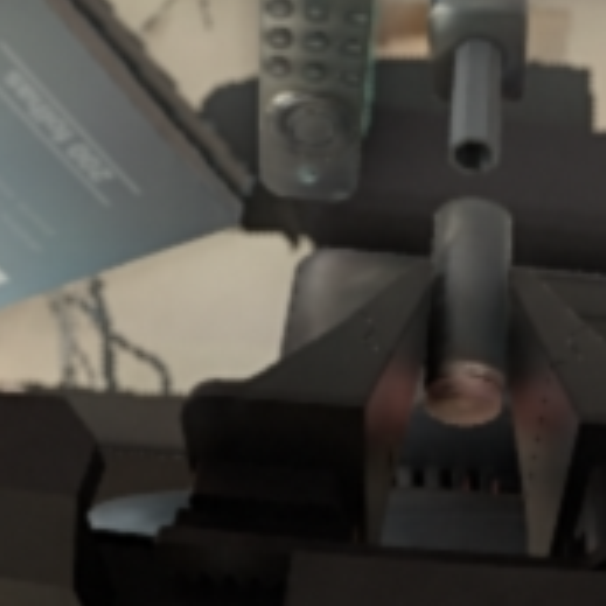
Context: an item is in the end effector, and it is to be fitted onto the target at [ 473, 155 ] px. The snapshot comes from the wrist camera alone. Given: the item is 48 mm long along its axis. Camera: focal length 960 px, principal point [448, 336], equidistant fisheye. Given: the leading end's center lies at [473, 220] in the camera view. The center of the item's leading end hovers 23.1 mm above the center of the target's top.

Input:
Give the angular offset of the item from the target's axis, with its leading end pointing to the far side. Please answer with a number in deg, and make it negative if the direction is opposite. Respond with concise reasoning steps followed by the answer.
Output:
Leading end at [473, 220]
30 mm back along its center line: [466, 336]
If it were straight, that would be at [468, 327]
The difference has a component of 10.3 px to the far side
At about 2.85 px/mm, that's 10.3 / 2.85 = 3.6 mm
Its back end leans asin(3.6 / 30) = 7° that way, so its leading end points to the near side
Answer: -7
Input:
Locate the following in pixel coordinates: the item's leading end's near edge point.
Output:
[474, 197]
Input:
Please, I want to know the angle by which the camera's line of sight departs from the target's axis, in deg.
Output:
43°
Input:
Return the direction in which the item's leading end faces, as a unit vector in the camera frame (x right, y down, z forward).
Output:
[0.06, -0.87, 0.49]
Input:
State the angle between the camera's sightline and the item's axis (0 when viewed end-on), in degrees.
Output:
54°
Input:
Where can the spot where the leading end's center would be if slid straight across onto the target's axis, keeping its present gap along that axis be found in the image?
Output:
[470, 225]
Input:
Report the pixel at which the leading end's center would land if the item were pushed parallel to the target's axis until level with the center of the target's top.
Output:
[476, 150]
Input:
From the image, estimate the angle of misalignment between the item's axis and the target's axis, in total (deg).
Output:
7°
